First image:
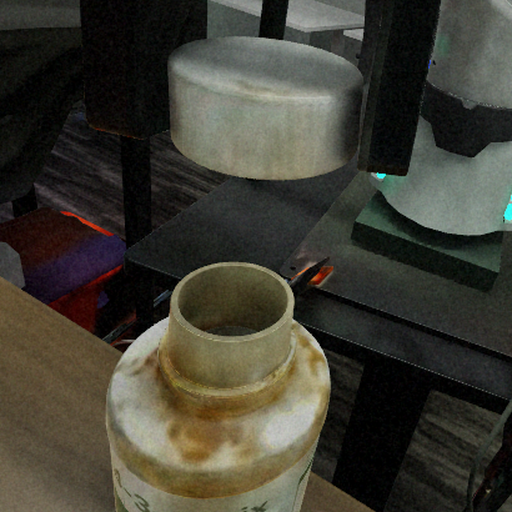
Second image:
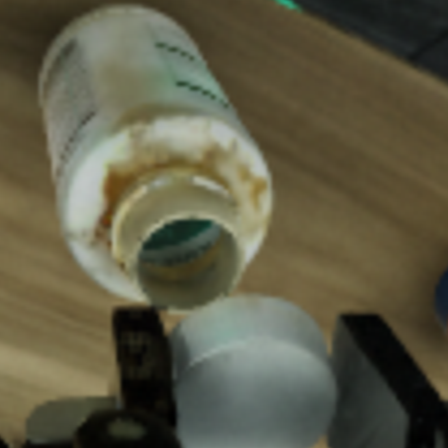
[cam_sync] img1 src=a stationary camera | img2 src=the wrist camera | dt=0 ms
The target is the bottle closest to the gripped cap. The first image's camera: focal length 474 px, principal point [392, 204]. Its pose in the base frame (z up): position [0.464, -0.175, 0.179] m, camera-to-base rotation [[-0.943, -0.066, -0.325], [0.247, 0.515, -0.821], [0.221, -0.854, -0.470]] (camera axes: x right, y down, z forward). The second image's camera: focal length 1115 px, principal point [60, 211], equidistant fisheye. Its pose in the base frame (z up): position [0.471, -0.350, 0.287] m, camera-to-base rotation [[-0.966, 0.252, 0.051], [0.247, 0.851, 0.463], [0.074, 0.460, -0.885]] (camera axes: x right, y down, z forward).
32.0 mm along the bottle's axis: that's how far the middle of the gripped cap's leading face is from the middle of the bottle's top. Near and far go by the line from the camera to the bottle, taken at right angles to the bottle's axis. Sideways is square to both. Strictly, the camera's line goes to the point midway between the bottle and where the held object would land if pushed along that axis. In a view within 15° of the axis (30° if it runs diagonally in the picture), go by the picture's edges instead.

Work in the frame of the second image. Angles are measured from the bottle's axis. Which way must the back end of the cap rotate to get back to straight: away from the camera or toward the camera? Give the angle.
Toward the camera, 2°
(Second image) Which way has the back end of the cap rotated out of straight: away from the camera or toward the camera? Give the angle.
Away from the camera, 2°
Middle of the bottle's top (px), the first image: [235, 296]
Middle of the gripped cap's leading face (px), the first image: [268, 136]
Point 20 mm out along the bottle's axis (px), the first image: [243, 202]
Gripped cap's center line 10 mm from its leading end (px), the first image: [270, 71]
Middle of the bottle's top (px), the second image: [188, 264]
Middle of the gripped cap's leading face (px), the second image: [241, 364]
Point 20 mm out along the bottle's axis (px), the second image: [209, 326]
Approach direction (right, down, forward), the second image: [-0.07, -0.46, 0.88]
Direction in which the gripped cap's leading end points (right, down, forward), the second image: [-0.02, -0.51, 0.86]
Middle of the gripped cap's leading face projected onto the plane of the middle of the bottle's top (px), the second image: [203, 261]
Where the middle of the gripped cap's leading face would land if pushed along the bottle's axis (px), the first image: [251, 297]
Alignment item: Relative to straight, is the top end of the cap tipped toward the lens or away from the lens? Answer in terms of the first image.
The top end is tipped 3° toward the lens.
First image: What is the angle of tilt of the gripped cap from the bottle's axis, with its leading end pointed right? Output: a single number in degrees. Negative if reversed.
4
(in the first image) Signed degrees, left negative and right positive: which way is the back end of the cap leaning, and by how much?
-4°
